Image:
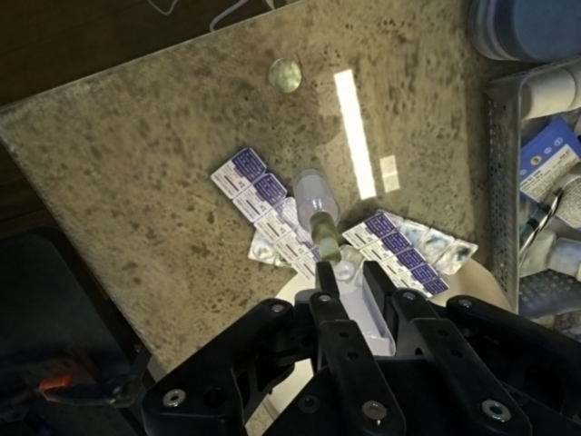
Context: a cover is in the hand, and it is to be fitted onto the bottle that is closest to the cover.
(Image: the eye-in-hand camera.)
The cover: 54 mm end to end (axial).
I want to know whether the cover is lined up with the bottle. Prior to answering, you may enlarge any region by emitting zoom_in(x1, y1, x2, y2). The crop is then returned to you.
zoom_in(270, 230, 390, 350)
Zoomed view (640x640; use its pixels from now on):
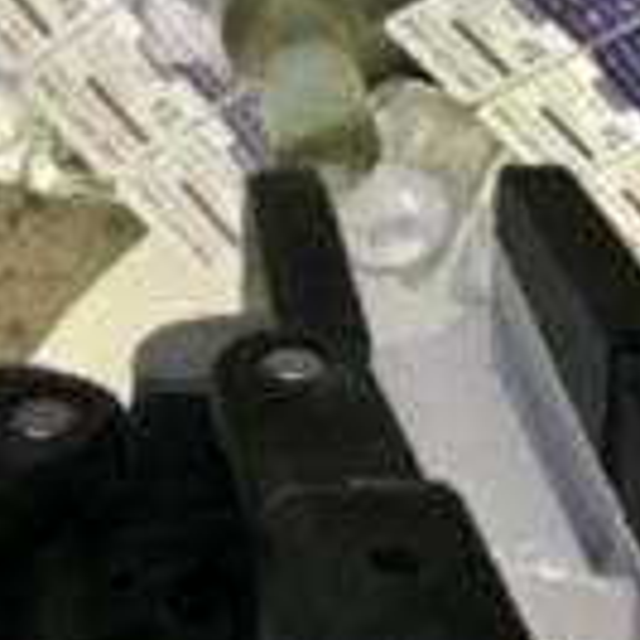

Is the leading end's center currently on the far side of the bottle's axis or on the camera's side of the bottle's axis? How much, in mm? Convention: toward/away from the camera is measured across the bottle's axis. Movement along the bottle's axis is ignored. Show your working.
Leading end at (389, 256), bottle at (329, 157)
Gap along the axis ≈ 17.4 mm
Pushed straight on, it lands at (361, 162)
Its miss has a component of 13.7 px away from the camera
Scale that way ≈ 7.56 px/mm
Offset = 13.7 / 7.56 = 1.8 mm
=> 1.8 mm to the far side

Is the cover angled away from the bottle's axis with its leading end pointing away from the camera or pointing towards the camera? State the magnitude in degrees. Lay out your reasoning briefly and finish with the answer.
If it were straight, the cover would be seen about 38° from end-on
It's seen about 33° from end-on
Its rear end leans 38 - 33 = 5° towards the camera, so its leading end points away from the camera
=> 5 deg away
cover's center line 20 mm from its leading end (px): (432, 373)
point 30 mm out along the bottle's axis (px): (377, 330)
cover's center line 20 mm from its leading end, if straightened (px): (430, 389)
